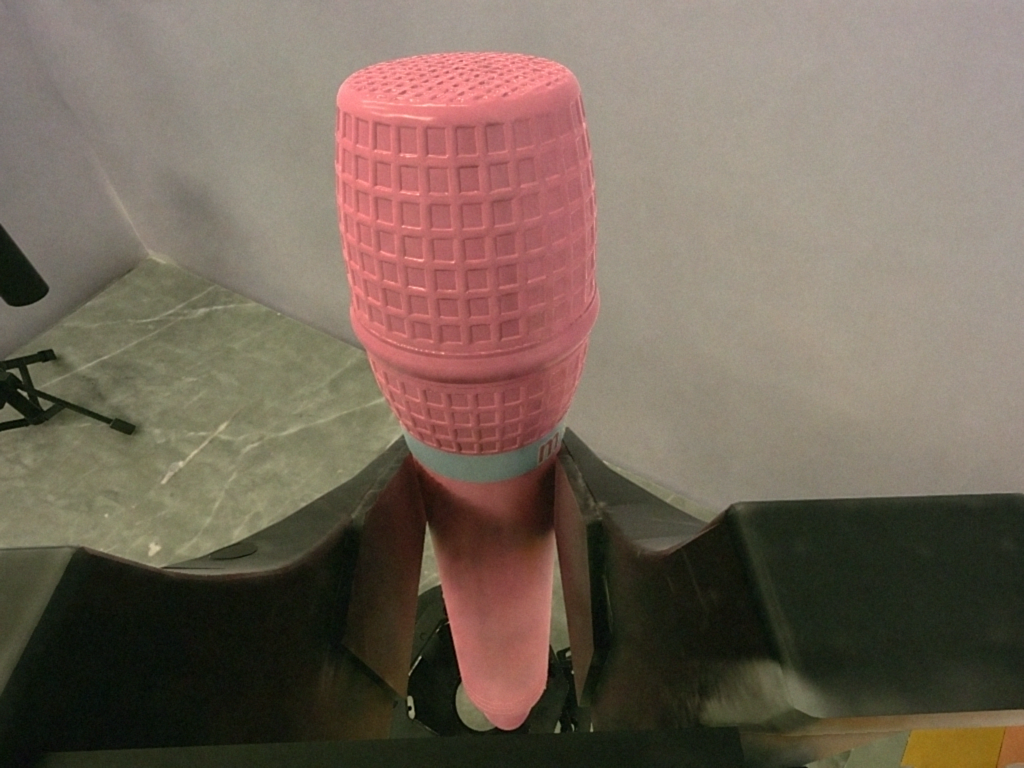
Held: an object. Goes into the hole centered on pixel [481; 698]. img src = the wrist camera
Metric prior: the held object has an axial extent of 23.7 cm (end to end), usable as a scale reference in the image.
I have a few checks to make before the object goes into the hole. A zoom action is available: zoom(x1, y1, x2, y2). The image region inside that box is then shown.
zoom(400, 558, 610, 768)
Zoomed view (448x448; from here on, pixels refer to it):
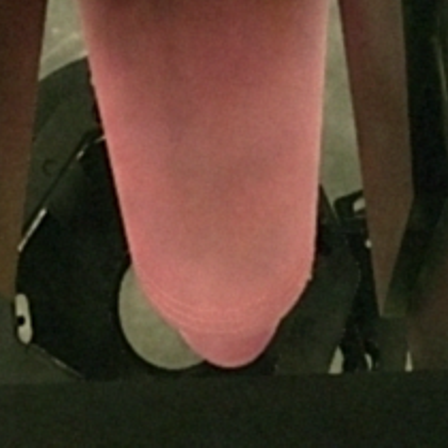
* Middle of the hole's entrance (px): [174, 299]
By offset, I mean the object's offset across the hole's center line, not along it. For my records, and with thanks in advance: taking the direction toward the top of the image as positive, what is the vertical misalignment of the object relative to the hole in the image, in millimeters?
-10.8 mm
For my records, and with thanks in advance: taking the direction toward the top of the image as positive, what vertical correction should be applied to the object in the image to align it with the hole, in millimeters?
+10.8 mm
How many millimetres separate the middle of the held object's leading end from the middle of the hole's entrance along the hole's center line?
Unclear when looking along the axis: about 44 to 78 mm. A look from the side would help.
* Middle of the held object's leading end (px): [229, 322]
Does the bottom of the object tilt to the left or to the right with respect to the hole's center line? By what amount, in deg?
1.2° right
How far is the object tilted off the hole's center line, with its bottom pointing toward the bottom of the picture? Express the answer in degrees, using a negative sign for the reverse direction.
+12.9
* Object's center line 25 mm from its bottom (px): [225, 268]
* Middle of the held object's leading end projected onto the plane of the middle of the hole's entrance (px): [231, 353]
